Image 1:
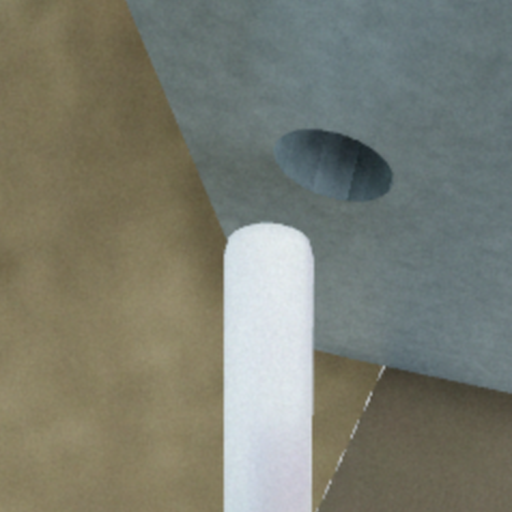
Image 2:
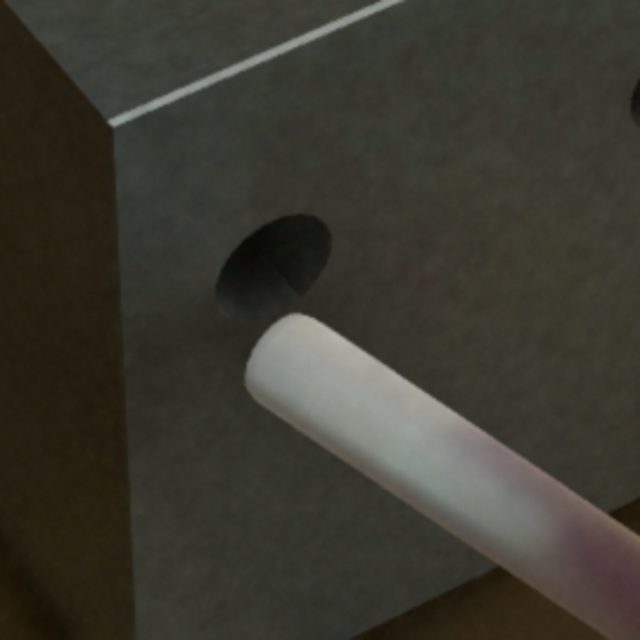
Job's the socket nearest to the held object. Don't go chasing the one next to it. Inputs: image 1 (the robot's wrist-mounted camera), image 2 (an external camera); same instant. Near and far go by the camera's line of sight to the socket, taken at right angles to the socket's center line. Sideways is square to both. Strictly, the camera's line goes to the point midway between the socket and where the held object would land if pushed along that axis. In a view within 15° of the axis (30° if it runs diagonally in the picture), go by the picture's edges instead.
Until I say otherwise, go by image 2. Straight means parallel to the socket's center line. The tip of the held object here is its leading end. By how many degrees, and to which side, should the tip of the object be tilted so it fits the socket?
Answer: 14° to the right

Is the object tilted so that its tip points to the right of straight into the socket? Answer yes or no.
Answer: no

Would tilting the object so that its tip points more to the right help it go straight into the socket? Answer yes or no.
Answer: yes

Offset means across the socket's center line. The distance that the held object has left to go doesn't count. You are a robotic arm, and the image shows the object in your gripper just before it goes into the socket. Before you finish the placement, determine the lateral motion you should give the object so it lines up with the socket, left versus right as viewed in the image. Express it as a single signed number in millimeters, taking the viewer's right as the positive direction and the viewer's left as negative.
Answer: +6.5 mm

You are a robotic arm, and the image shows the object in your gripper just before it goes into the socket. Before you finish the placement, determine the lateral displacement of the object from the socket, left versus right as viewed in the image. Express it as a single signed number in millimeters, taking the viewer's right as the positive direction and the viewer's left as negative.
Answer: -6.5 mm

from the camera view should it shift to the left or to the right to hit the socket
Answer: to the right
